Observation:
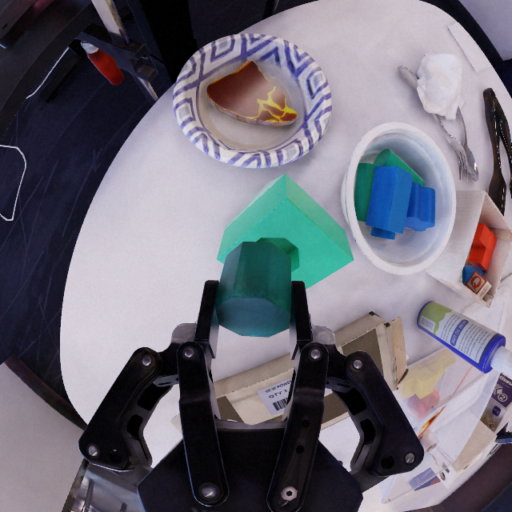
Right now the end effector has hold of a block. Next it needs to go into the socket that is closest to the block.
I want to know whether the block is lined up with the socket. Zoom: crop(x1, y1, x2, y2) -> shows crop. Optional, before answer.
crop(140, 160, 380, 400)
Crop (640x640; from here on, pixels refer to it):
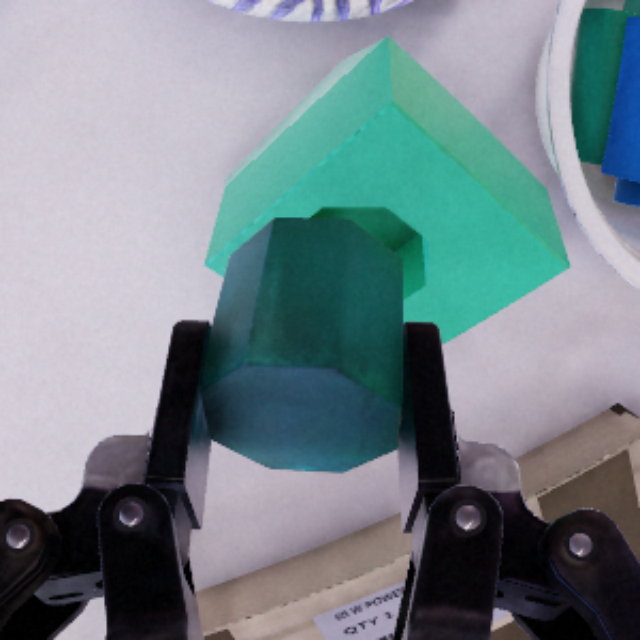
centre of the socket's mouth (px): (355, 263)
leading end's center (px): (317, 281)
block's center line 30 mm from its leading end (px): (303, 388)
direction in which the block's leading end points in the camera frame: [0.10, -0.69, 0.72]
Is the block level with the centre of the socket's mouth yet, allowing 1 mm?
no
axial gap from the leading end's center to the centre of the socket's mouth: 27.4 mm
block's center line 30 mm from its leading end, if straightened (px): (307, 387)
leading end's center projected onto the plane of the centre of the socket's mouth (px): (323, 206)
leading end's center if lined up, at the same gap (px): (352, 339)
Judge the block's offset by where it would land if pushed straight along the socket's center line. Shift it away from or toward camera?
Away
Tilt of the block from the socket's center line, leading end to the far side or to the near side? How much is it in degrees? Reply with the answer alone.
near side, 1°
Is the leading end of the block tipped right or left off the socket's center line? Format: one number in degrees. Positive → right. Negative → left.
1
